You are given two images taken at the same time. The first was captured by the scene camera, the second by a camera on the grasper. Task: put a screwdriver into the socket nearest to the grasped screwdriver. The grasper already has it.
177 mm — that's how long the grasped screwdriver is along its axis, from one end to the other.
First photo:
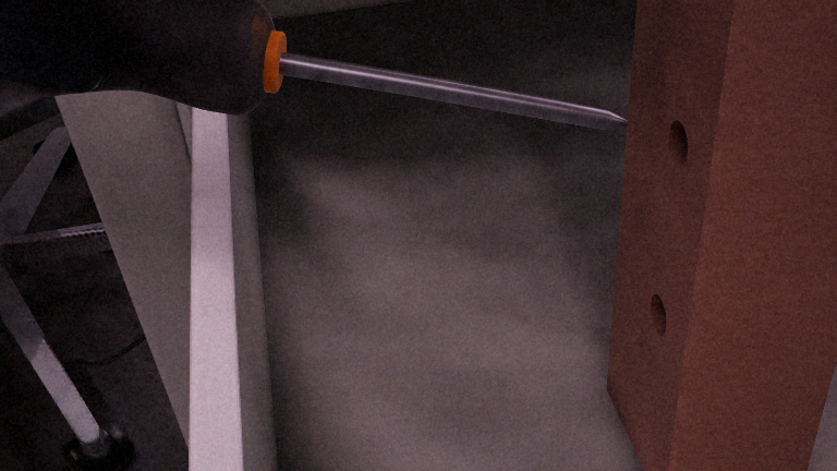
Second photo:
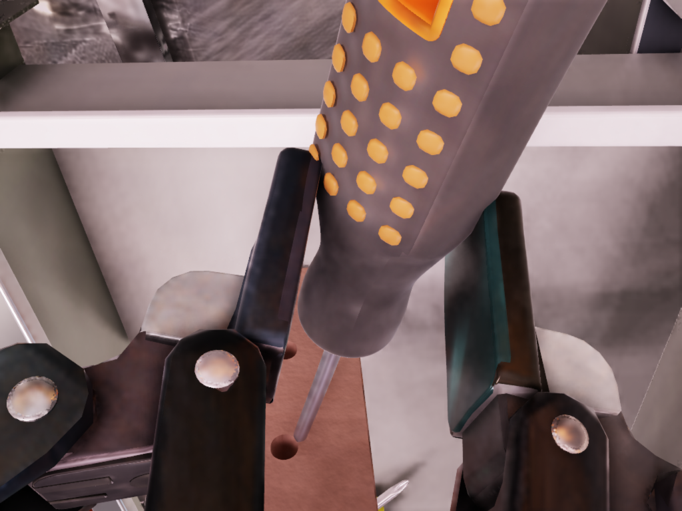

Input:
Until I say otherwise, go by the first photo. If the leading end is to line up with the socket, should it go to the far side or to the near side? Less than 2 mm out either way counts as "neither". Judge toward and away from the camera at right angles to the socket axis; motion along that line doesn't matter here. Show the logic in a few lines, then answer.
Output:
The first photo: leading end at (627, 122), socket at (678, 144)
The second photo: leading end at (298, 440), socket at (284, 446)
Let g be the gap along the axis, d the offset away from the first photo's camera, and s the offset downward in the first photo
s ≈ -5.5 mm
In the first photo it looks 9.3 mm out along the axis: 0.93 g + 0.37 d + 0.01 s = 9.3
In the second photo it looks 4.6 mm across the axis (right is positive): 0.92 d - 0.38 s = 4.6
Solving: g = 9.0 mm, d = 2.7 mm
Final answer: Near side

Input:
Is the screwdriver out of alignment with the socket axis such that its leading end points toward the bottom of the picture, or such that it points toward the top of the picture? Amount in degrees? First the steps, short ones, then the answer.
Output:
Leading end at (627, 122)
50 mm back along its center line: (378, 82)
If it were straight, that would be at (377, 151)
The difference has a component of 69.2 px toward the top of the picture
At about 5.15 px/mm, that's 69.2 / 5.15 = 13.4 mm
Its back end leans asin(13.4 / 50) = 16° that way, so its leading end points toward the bottom of the picture
Final answer: 16° down

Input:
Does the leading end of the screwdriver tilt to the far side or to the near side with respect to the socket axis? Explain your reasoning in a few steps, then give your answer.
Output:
If it were straight, the screwdriver would be seen about 71° from end-on
It's seen about 76° from end-on
Its back end leans 76 - 71 = 5° to the far side, so its leading end points to the near side
Final answer: Near side

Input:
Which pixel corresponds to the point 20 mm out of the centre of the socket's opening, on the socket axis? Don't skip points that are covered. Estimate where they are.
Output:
(579, 156)

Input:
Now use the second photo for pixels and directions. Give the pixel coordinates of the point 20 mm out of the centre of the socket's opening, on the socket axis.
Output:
(280, 410)

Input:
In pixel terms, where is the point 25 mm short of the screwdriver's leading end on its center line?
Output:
(311, 406)

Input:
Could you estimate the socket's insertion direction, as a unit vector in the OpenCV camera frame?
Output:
[0.00, 0.77, 0.64]

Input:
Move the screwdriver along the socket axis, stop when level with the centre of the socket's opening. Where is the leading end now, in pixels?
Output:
(299, 455)

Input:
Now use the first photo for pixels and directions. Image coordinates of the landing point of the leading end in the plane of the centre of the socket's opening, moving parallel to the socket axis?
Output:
(670, 117)
